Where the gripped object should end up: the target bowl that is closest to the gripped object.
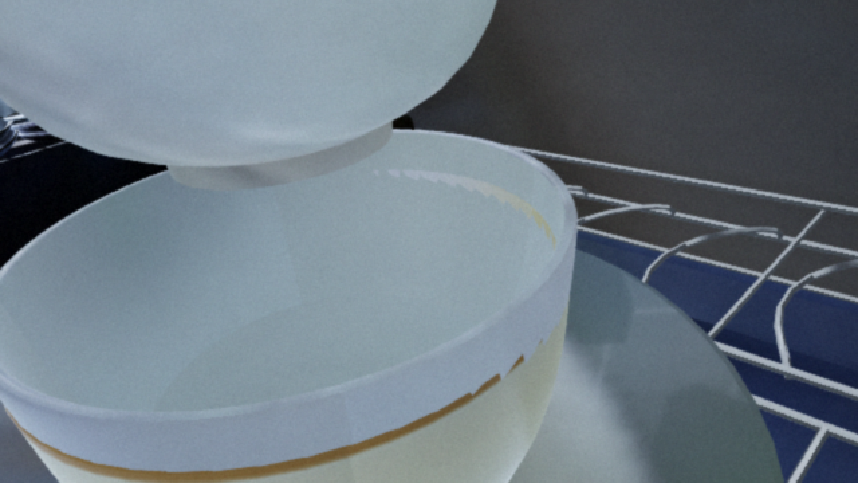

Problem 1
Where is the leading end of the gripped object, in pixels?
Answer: (283, 146)

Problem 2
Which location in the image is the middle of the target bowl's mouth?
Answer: (289, 226)

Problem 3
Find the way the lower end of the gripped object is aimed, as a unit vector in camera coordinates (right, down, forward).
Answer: [0.12, 0.89, 0.45]

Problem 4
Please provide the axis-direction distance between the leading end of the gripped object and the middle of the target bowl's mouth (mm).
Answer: 10 mm

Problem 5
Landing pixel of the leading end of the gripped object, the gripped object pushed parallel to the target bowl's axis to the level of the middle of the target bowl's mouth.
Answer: (293, 189)

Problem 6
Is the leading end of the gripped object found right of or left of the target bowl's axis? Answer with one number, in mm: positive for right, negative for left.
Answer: 3

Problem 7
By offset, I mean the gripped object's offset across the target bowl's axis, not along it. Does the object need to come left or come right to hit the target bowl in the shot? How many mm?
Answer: Left, 3 mm

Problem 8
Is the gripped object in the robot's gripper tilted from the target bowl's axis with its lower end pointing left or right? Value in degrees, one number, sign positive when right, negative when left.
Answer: 0

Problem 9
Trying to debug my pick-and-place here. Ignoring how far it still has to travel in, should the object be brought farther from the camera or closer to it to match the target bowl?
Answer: Closer

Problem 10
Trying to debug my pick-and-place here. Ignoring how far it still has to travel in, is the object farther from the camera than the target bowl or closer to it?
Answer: Farther
